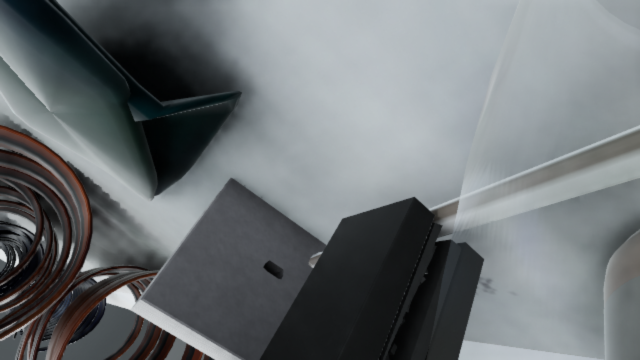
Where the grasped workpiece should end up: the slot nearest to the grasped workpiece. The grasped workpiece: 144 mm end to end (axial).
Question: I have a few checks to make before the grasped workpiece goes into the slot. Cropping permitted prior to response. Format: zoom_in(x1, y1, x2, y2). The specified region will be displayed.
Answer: zoom_in(220, 220, 330, 330)
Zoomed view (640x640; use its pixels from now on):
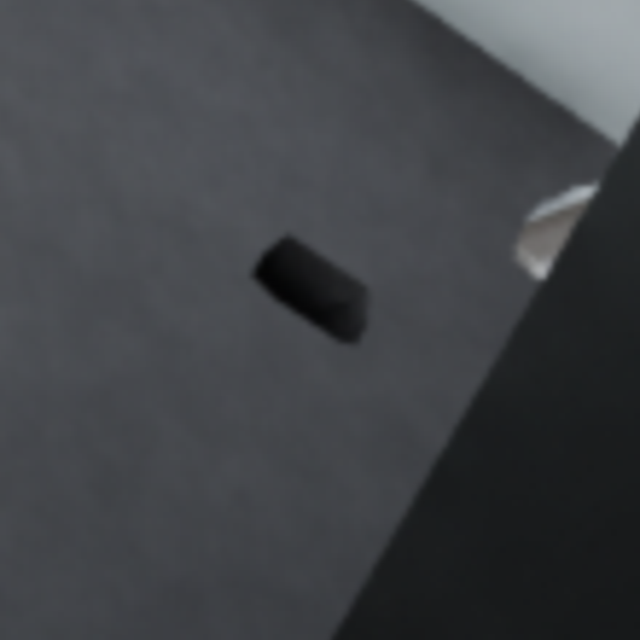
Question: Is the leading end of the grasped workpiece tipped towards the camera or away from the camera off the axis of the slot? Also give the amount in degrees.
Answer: Hard to tell from this view: probably between 17 degrees towards and 14 degrees away. A closer look or another angle would help.
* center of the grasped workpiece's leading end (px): (555, 257)
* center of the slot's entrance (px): (315, 288)
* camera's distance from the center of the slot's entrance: 16.0 cm
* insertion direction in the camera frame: [-0.47, 0.34, 0.81]
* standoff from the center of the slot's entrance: 34.7 mm
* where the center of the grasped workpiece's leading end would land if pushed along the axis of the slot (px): (328, 336)
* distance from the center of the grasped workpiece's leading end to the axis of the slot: 3.4 mm
